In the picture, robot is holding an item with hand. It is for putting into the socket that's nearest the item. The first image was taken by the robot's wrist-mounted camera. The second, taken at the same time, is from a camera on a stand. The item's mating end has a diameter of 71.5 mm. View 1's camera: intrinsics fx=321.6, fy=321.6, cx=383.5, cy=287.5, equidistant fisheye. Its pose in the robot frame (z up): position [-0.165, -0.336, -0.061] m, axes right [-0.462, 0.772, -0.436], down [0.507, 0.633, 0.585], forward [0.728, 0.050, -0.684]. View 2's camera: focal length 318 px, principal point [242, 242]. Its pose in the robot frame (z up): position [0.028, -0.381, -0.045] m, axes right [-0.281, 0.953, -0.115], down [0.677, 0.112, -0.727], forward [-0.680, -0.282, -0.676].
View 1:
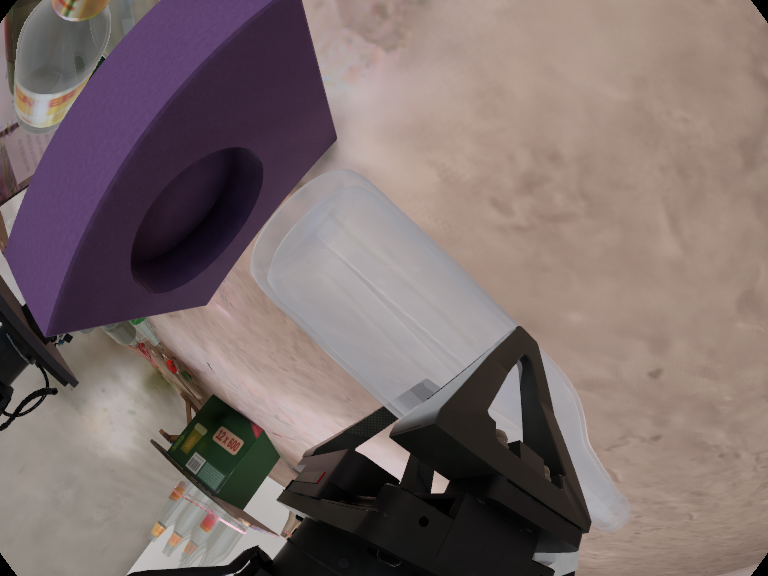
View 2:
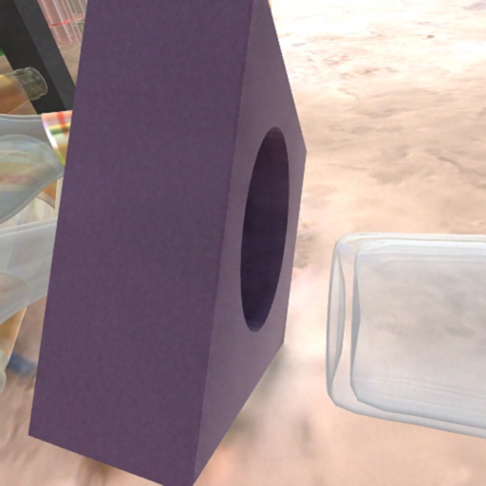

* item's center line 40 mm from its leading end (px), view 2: [441, 326]
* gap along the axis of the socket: 25.8 mm
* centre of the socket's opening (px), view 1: [202, 225]
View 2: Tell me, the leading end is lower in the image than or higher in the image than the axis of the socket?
lower
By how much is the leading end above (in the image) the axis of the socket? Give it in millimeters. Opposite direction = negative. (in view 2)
-29.2
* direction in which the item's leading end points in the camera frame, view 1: [-0.72, -0.69, 0.02]
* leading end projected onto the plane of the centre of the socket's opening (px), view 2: [274, 304]
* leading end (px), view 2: [333, 314]
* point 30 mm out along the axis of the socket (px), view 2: [356, 240]
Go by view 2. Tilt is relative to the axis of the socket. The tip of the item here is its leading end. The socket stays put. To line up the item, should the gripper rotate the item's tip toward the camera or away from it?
Rotate the tip 4.6° toward the camera.
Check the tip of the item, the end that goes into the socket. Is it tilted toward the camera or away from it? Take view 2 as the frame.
Away from it
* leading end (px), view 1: [302, 222]
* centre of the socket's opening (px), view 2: [271, 231]
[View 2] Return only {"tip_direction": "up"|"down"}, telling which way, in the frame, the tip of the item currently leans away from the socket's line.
{"tip_direction": "down"}
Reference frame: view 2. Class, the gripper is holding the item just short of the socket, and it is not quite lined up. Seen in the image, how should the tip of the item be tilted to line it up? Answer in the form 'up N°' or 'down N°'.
up 3.9°
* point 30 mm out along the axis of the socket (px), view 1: [251, 270]
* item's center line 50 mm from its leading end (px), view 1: [377, 294]
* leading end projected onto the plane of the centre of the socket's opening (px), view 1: [264, 191]
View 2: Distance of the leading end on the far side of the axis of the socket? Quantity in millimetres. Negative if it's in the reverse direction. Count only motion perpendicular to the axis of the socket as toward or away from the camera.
28.3
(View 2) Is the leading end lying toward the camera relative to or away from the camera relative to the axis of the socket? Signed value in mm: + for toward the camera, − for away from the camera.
-28.3
